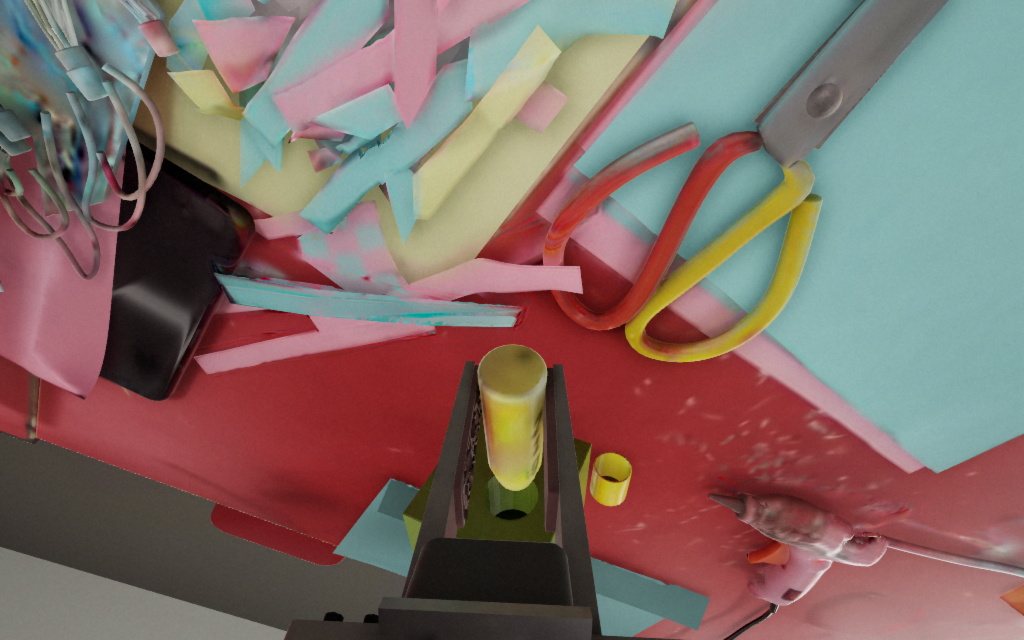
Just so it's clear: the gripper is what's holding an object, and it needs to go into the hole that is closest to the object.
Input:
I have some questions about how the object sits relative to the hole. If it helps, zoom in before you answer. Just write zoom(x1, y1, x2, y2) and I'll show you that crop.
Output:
zoom(340, 270, 680, 610)
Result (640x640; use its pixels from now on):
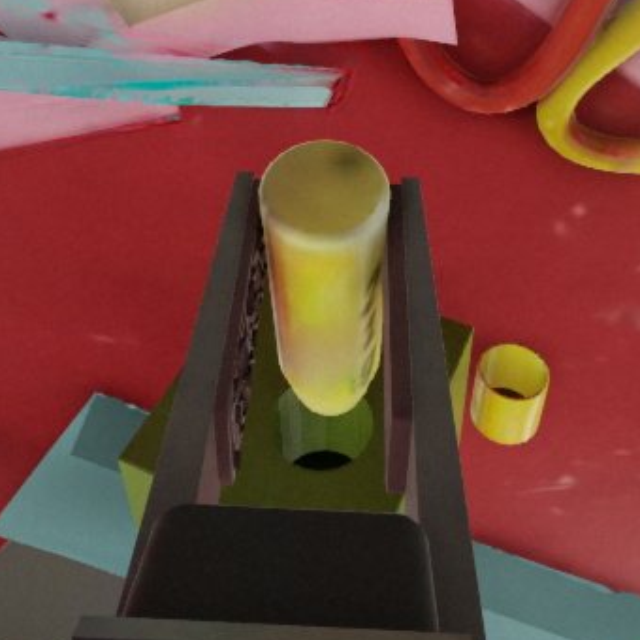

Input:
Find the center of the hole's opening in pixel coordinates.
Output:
[321, 422]

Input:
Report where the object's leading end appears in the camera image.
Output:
[330, 382]

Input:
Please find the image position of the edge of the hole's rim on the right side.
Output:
[373, 420]

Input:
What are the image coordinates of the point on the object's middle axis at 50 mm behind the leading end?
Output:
[327, 278]

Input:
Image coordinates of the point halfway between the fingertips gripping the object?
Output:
[326, 217]

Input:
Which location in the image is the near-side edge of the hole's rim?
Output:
[322, 470]

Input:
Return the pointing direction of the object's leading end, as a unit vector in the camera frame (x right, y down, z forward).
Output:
[0.02, 0.67, 0.74]

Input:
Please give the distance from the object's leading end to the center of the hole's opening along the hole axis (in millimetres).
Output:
23.7 mm

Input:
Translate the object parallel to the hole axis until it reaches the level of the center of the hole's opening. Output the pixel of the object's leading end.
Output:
[331, 436]

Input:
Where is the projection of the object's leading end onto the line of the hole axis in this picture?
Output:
[319, 367]

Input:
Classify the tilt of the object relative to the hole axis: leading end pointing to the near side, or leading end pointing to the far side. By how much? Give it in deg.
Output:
far side, 11°

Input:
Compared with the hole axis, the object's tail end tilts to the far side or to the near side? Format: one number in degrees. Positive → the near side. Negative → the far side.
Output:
+11

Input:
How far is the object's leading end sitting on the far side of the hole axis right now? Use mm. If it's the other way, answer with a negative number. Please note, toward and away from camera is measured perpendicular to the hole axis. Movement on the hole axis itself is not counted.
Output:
-4.5
